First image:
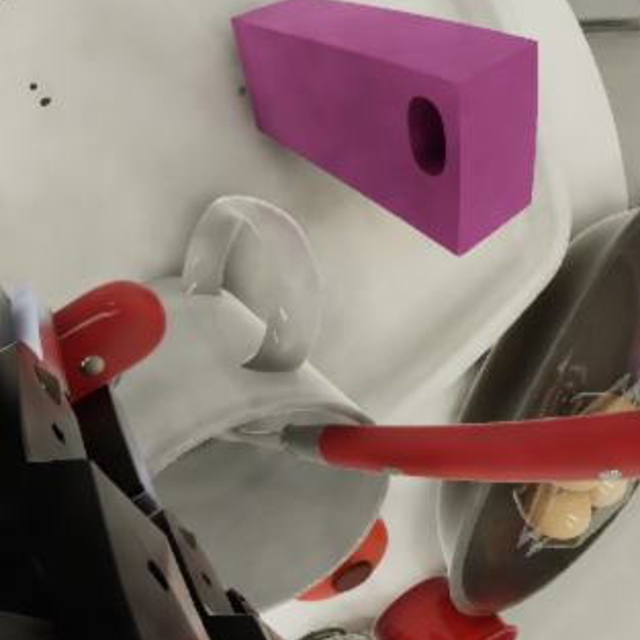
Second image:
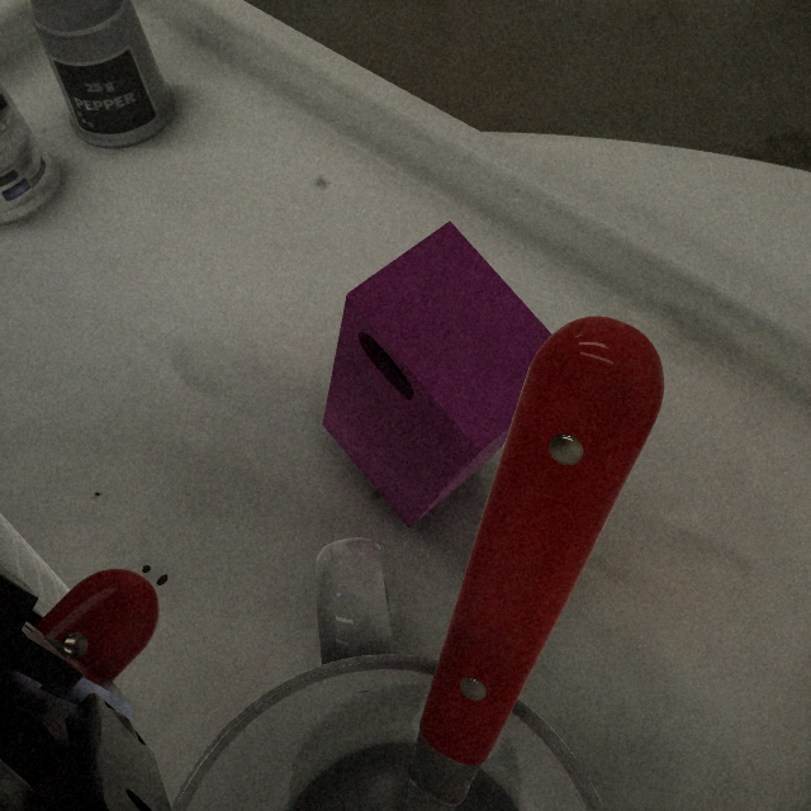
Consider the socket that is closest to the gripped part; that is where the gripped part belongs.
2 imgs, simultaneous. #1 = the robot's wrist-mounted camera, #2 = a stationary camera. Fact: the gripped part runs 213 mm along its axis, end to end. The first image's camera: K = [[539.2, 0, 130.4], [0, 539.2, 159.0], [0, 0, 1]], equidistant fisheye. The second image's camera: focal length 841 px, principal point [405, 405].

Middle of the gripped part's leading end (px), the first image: [159, 298]
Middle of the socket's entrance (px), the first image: [426, 137]
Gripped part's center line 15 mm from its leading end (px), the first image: [92, 342]
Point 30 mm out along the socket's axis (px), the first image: [321, 193]
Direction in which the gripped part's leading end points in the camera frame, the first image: [0.84, -0.53, 0.13]
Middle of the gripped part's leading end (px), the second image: [147, 579]
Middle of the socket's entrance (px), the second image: [386, 365]
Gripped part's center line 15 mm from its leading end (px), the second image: [88, 638]
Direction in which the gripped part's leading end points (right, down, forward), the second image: [0.64, -0.68, 0.37]
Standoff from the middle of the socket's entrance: 67.1 mm
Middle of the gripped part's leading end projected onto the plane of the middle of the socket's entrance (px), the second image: [402, 384]
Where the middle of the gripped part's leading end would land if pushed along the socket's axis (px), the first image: [428, 159]
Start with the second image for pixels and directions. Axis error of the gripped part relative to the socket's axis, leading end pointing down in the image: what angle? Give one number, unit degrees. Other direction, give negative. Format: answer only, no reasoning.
-8
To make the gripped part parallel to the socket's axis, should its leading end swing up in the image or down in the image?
Down
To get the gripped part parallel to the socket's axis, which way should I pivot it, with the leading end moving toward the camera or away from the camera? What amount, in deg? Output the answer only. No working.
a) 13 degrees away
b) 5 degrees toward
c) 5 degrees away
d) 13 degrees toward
b
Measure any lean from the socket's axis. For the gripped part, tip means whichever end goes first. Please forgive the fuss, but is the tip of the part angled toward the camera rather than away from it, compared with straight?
No
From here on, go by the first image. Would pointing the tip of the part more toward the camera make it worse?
Yes
